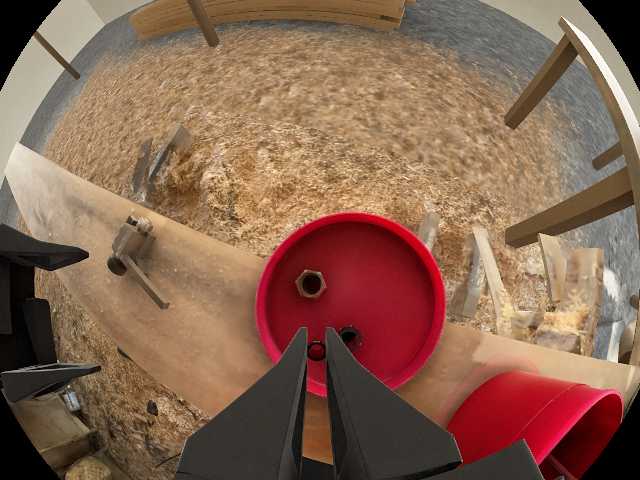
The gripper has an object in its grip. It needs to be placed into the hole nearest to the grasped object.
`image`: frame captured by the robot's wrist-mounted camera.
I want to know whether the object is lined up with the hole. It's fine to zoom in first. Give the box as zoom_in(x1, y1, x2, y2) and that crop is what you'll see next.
zoom_in(260, 280, 370, 390)
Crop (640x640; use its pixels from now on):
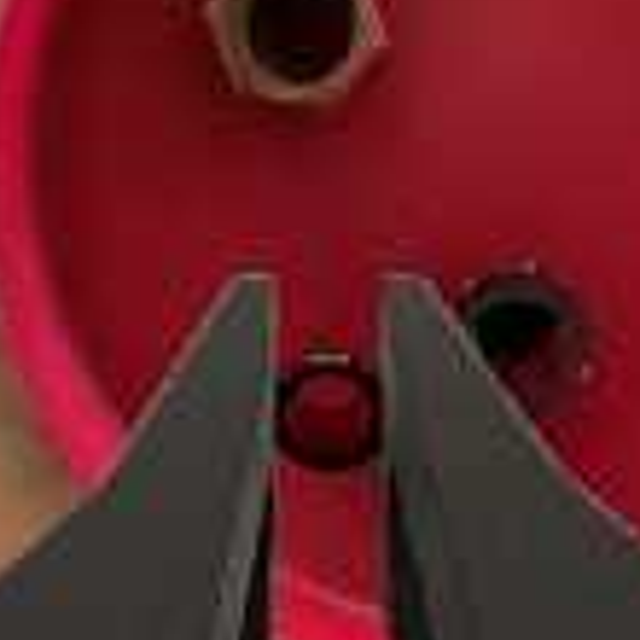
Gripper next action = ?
Tilt the object's tail end 5.6° left, pivoting on its leading end. Move the object 17 mm right and 2 mm down in the image. Then guide it straight in.
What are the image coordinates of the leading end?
x=328, y=372
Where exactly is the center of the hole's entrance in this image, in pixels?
x=519, y=349
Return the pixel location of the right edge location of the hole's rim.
x=570, y=347
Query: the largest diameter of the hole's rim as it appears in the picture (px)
103
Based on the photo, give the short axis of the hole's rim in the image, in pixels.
96
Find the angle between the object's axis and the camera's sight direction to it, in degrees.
13.0
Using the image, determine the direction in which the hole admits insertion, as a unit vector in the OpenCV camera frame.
[0.07, 0.21, 0.97]
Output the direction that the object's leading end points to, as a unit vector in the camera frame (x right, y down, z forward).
[-0.02, 0.20, 0.98]
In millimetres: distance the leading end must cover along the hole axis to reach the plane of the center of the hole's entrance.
Can't tell exactly when looking along the axis: about 17 to 32 mm. A side view would help.
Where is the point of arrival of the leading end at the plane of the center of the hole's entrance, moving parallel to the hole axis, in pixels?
x=345, y=332
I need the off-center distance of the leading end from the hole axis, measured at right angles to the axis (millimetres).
17
